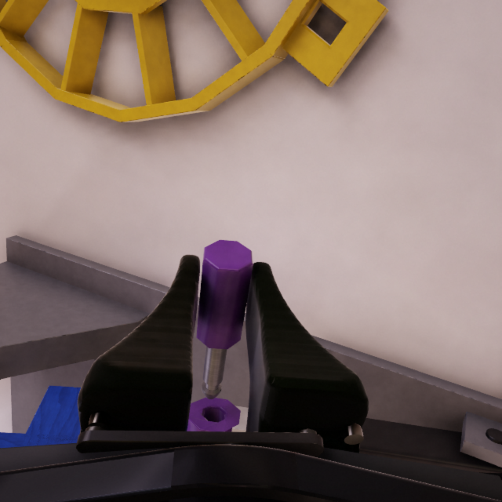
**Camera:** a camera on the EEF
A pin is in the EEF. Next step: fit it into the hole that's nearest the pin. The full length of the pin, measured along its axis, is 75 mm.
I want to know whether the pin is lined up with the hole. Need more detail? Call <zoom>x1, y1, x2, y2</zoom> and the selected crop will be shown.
<zoom>140, 300, 270, 430</zoom>
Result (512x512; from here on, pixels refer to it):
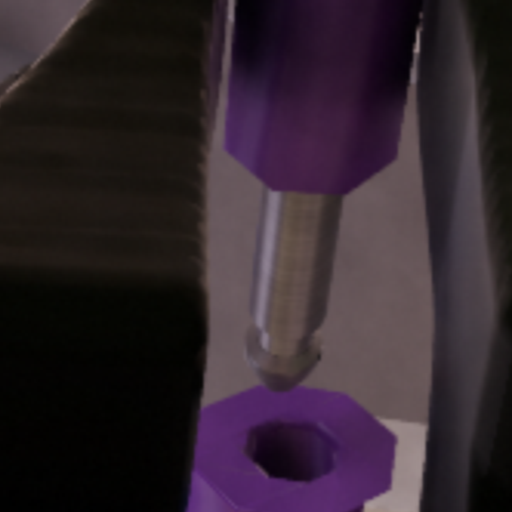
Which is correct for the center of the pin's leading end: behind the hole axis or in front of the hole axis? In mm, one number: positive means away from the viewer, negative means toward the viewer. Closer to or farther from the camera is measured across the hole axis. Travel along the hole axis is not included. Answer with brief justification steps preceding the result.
Leading end at (279, 377), hole at (294, 449)
Gap along the axis ≈ 8.3 mm
Pushed straight in, it lands at (271, 443)
Its miss has a component of 3.8 px away from the viewer
Scale that way ≈ 5.86 px/mm
Offset = 3.8 / 5.86 = 0.6 mm
Final answer: +0.6
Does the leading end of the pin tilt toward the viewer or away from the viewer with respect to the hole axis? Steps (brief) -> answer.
If it were straight, the pin would be seen about 55° from end-on
It's seen about 36° from end-on
Its back end leans 55 - 36 = 19° toward the viewer, so its leading end points away from the viewer
Final answer: away
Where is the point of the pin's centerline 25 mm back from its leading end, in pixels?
(299, 221)
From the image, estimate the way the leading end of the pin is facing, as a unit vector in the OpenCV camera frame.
[-0.13, 0.78, 0.61]
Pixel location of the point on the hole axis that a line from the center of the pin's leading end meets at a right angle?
(302, 383)
